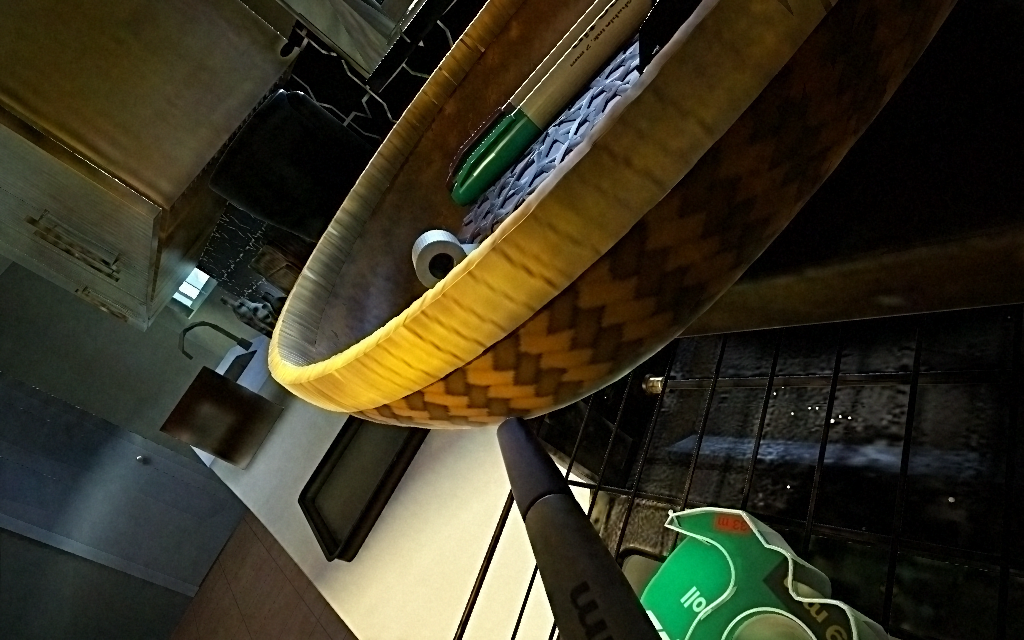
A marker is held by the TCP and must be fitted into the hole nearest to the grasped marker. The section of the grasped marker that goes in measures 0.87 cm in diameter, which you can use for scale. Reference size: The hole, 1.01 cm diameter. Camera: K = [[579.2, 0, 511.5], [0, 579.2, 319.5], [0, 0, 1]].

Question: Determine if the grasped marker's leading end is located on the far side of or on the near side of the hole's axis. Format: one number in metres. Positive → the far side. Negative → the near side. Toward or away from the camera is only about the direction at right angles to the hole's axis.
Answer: +0.0040
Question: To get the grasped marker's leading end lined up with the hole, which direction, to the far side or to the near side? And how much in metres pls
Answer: near side, 0.0040 m
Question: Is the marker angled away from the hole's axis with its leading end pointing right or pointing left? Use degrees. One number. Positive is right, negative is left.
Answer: -1.0
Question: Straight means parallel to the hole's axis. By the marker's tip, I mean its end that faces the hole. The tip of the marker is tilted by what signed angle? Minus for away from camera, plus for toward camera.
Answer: +2.0°
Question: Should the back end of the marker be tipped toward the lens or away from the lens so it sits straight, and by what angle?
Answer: Toward the lens, 2.0°
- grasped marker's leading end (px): [512, 430]
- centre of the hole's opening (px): [442, 266]
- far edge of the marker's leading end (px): [518, 443]
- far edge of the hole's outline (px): [447, 278]
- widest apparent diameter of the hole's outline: 28 px
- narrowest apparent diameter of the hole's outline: 26 px
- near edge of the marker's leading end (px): [506, 417]
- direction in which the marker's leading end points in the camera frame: [-0.26, -0.39, 0.88]
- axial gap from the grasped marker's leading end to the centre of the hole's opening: 0.1062 m
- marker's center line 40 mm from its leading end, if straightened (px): [578, 583]
